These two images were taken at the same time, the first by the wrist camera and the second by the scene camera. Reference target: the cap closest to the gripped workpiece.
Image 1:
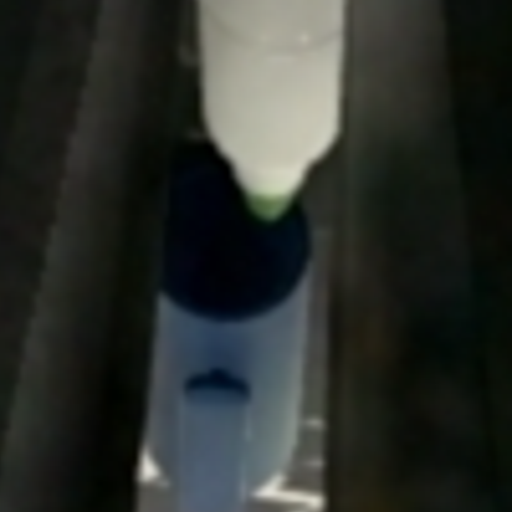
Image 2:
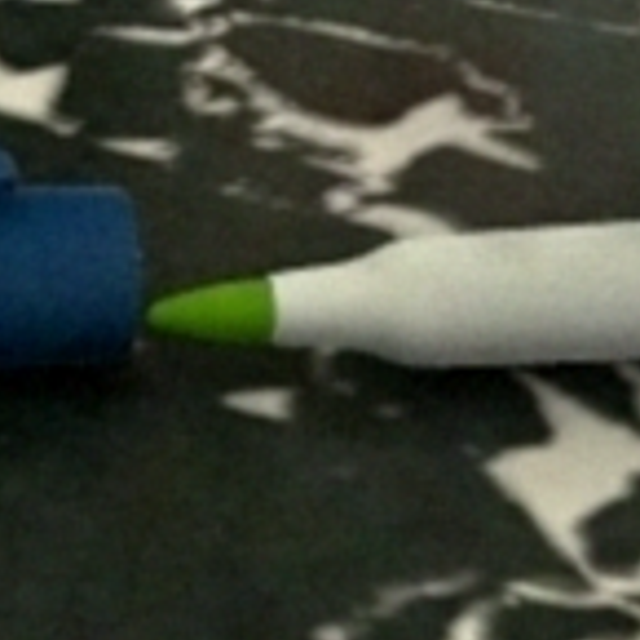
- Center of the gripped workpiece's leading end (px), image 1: [267, 209]
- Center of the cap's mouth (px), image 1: [227, 241]
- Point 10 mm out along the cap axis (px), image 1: [230, 181]
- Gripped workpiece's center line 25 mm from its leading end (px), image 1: [276, 50]
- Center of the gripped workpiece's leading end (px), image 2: [147, 317]
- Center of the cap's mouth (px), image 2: [120, 273]
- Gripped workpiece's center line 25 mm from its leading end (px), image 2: [535, 294]
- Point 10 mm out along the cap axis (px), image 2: [276, 268]
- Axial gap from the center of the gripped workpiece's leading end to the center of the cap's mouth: 1.3 mm
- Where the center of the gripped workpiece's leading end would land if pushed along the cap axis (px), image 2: [127, 317]
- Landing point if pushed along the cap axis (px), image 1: [267, 216]

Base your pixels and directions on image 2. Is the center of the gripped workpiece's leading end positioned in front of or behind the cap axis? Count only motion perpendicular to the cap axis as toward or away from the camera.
In front

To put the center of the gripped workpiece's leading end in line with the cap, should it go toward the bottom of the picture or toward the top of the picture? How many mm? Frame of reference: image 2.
Up, 2.8 mm

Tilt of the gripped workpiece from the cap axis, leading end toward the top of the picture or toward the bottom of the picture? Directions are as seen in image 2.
Down

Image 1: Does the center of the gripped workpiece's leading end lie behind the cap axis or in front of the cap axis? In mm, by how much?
Behind, 1.8 mm

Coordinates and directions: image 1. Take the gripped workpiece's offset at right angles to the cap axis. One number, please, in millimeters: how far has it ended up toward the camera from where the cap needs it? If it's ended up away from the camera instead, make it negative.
-1.8 mm
